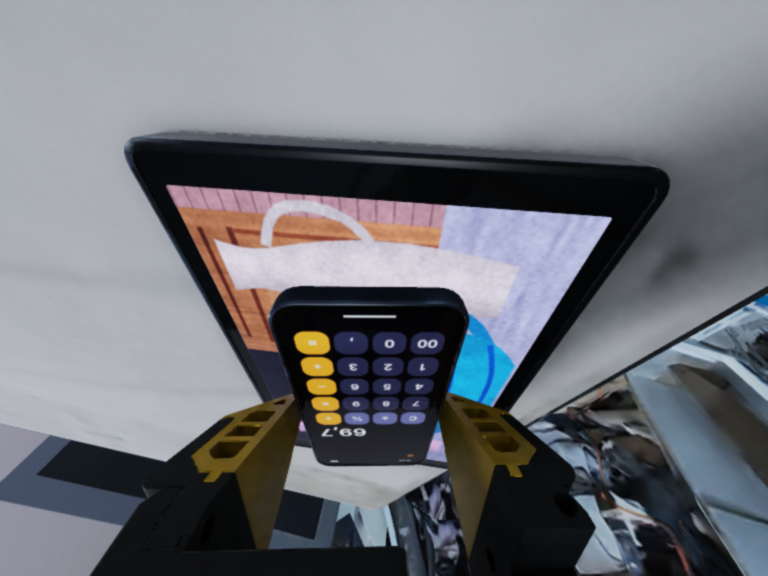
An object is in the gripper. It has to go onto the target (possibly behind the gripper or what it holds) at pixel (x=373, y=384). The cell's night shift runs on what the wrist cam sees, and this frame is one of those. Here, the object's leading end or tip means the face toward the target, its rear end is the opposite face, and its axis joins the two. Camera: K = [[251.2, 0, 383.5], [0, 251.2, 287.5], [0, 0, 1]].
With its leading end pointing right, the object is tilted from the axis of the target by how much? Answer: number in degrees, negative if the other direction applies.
-8

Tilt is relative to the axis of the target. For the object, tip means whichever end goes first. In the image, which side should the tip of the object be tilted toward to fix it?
Right

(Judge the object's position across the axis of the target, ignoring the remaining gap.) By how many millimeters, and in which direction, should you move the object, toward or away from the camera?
10 mm away from the camera

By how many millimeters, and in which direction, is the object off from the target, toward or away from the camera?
10 mm toward the camera

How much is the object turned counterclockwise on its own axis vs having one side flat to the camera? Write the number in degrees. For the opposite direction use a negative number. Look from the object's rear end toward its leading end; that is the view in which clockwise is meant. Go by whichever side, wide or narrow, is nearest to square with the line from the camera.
1

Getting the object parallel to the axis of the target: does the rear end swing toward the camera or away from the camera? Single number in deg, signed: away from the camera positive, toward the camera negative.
3

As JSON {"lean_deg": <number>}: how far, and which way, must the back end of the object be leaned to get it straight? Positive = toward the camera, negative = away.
{"lean_deg": -3}

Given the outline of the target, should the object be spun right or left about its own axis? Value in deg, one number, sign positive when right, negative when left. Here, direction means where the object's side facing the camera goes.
0

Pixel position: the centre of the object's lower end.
(371, 393)

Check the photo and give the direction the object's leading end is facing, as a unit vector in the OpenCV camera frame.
[-0.02, -0.60, 0.80]

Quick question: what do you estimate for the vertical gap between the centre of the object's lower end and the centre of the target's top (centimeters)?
1.1 cm

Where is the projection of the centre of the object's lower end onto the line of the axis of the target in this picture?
(370, 401)

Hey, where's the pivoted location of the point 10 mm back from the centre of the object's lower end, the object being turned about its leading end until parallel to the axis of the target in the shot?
(368, 411)

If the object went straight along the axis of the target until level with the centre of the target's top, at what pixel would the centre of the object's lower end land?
(374, 376)
